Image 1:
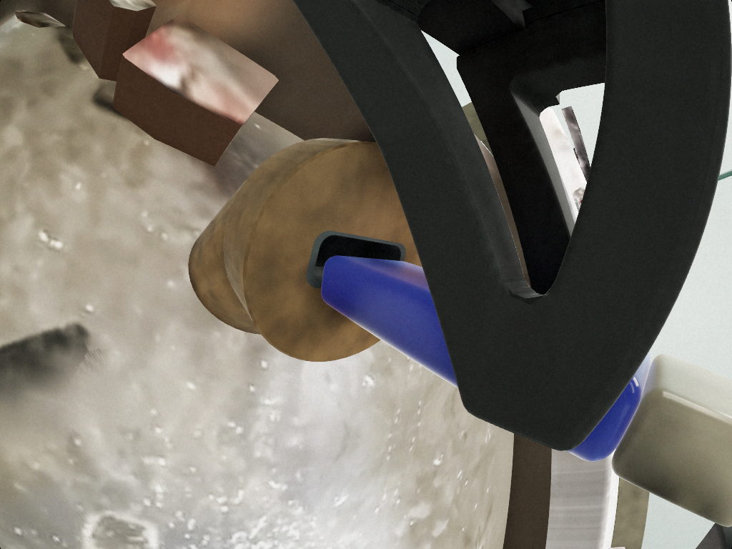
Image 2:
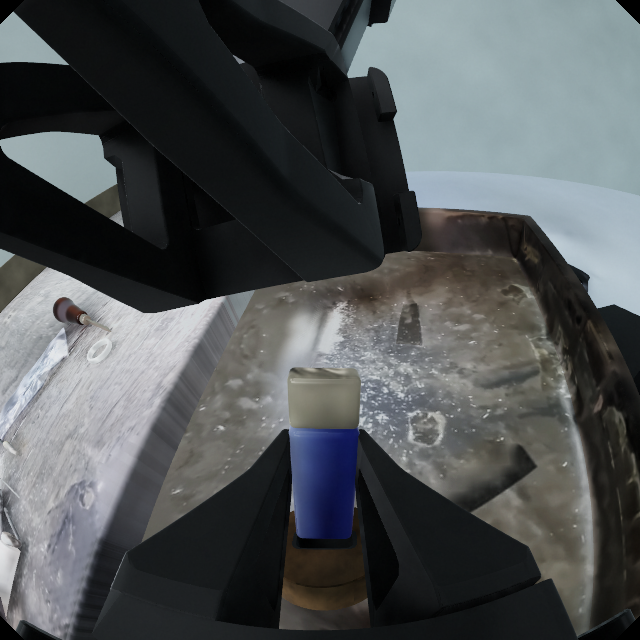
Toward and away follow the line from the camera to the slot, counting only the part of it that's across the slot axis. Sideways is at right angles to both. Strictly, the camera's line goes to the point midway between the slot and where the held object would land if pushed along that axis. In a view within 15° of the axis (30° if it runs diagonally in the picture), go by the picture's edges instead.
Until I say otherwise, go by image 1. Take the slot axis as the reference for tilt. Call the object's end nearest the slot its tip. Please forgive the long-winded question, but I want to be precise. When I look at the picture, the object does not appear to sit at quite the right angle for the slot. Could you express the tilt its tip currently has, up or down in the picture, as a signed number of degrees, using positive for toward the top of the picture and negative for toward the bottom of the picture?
-6°
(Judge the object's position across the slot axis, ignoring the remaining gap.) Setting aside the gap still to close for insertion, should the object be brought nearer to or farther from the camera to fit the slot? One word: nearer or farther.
nearer
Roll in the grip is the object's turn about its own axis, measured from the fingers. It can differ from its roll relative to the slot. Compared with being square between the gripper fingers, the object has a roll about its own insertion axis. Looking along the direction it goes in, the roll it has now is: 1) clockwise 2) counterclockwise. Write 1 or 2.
1
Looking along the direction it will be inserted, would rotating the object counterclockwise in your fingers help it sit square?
Yes
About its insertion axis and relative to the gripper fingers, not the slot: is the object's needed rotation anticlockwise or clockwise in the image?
anticlockwise
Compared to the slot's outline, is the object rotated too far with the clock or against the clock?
against
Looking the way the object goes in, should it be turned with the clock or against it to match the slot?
With it
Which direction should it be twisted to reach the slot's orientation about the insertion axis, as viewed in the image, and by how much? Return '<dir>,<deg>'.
clockwise,3
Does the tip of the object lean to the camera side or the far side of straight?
It leans to the far side, by 8°.
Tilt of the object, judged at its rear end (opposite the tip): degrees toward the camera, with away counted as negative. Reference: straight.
8°
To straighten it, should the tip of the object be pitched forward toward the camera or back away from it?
The tip should be pitched forward toward the camera.
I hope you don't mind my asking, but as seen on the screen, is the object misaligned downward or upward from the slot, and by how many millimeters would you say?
Downward, 3 mm
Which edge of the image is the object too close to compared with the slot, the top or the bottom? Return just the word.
bottom
